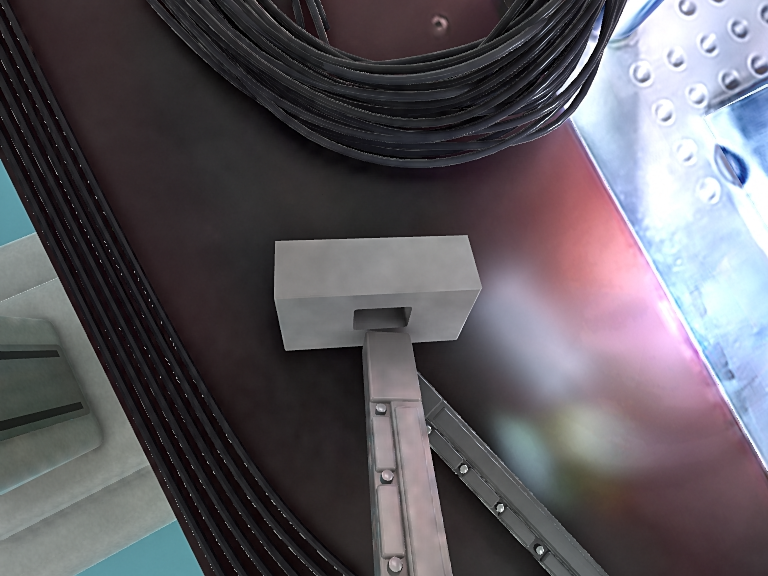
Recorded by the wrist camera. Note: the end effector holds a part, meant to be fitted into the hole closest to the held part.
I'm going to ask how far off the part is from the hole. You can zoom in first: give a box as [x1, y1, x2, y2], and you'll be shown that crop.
[200, 270, 480, 550]
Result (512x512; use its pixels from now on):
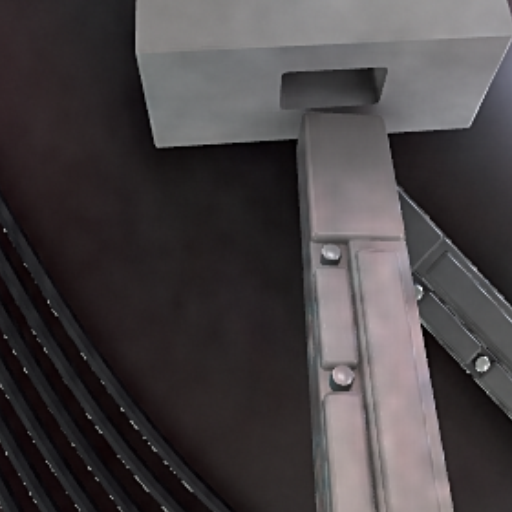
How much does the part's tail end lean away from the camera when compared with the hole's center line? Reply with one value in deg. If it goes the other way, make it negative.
-18
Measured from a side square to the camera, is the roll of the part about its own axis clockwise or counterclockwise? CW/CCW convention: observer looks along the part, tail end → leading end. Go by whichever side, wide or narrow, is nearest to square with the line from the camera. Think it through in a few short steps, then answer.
Across its leading end, its midline runs from [298, 129] to [380, 132]
Square to the camera, that would run from [298, 135] to [380, 126]
So it's rolled about 13° clockwise
So: clockwise
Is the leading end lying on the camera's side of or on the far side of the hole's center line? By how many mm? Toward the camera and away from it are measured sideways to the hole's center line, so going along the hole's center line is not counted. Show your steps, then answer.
Leading end at [339, 131], hole at [332, 89]
Gap along the axis ≈ 3.3 mm
Pushed straight in, it lands at [337, 117]
Its miss has a component of 29.1 px away from the camera
Scale that way ≈ 2.22 px/mm
Offset = 29.1 / 2.22 = 13.1 mm
So: far side, 13.1 mm
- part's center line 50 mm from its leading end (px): [364, 341]
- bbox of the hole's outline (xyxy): [279, 66, 389, 109]
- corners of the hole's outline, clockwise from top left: [281, 72], [389, 66], [378, 104], [279, 109]
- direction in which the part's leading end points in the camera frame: [-0.08, -0.62, 0.78]
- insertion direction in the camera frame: [-0.11, -0.83, 0.54]
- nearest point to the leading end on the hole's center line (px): [334, 102]
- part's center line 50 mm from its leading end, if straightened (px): [371, 374]
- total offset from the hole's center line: 13.1 mm
